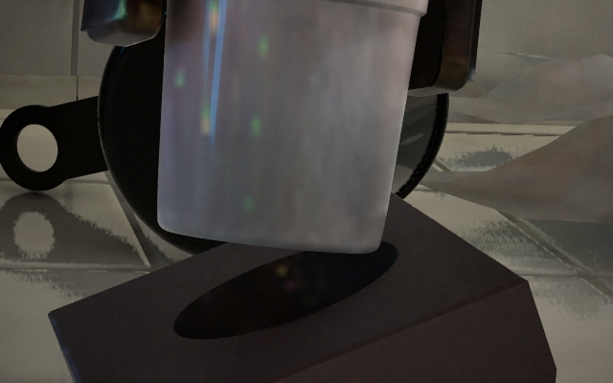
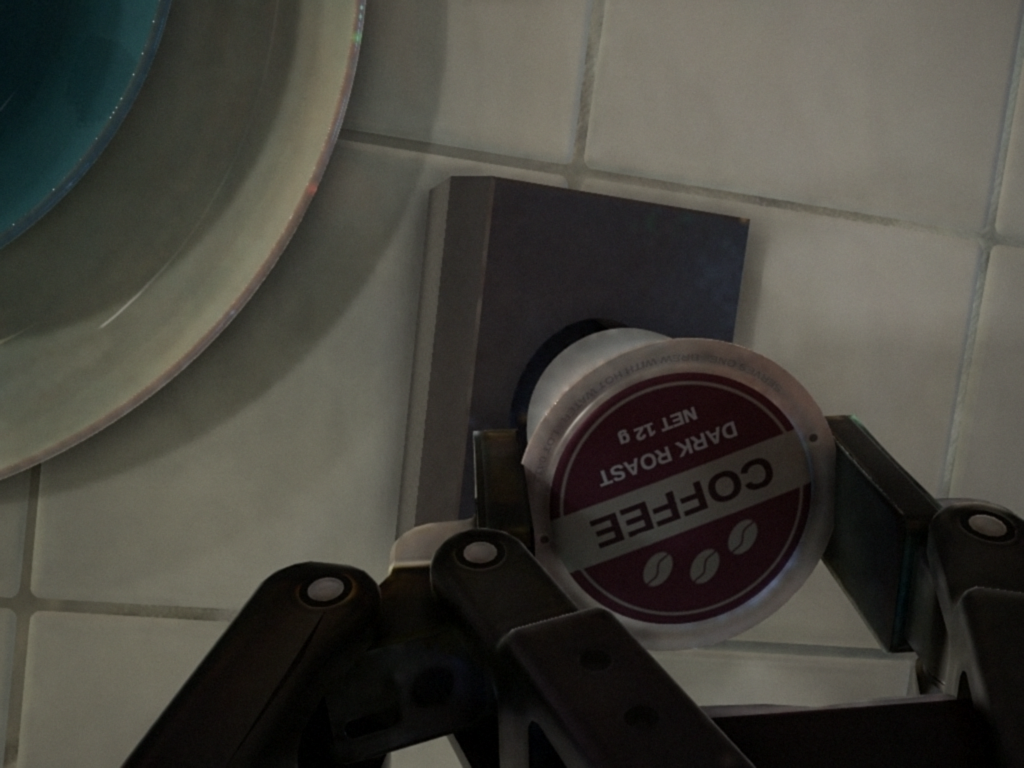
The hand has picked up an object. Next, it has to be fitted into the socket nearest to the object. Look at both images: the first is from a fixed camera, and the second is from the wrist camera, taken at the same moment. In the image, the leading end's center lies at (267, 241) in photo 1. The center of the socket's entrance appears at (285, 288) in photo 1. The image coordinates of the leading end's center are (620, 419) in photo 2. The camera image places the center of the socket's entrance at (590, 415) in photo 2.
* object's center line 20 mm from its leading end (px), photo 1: (281, 121)
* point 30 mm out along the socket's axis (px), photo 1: (226, 122)
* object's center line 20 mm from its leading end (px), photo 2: (643, 450)
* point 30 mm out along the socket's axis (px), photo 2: (693, 447)
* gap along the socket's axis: 8.9 mm
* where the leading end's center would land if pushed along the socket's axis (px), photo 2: (592, 411)
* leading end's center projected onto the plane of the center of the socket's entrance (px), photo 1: (285, 289)
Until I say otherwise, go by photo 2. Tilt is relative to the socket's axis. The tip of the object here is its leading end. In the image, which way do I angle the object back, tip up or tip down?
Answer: Tip down
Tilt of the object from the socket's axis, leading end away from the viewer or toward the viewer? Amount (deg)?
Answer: 25.2° away
